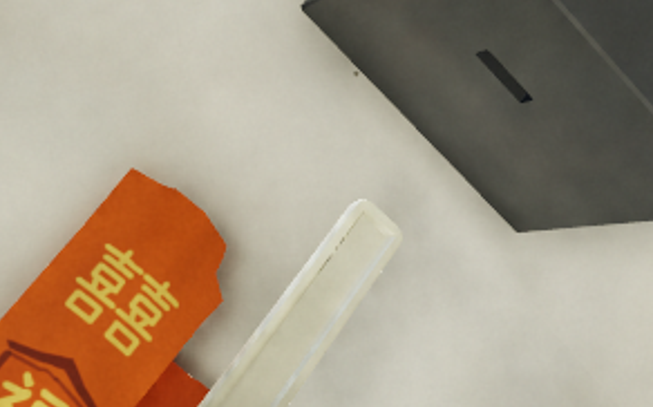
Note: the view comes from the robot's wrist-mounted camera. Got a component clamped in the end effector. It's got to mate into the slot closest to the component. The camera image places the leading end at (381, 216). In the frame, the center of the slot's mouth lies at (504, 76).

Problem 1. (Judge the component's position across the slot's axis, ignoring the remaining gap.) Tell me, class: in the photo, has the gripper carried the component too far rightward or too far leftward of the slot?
It has carried it too far leftward.

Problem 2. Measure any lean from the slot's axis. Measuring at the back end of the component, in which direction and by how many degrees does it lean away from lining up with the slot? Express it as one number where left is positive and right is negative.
-2°

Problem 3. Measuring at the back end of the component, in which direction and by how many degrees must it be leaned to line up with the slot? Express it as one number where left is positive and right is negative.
+2°

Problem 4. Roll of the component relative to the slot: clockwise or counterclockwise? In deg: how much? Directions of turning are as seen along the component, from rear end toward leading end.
counterclockwise, 2°
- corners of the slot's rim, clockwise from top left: (474, 53), (487, 49), (534, 100), (520, 103)
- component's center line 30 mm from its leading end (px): (268, 372)
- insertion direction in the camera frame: [0.59, -0.75, 0.31]
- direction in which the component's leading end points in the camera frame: [0.56, -0.77, 0.32]
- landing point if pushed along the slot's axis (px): (496, 69)
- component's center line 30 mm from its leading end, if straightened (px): (262, 368)
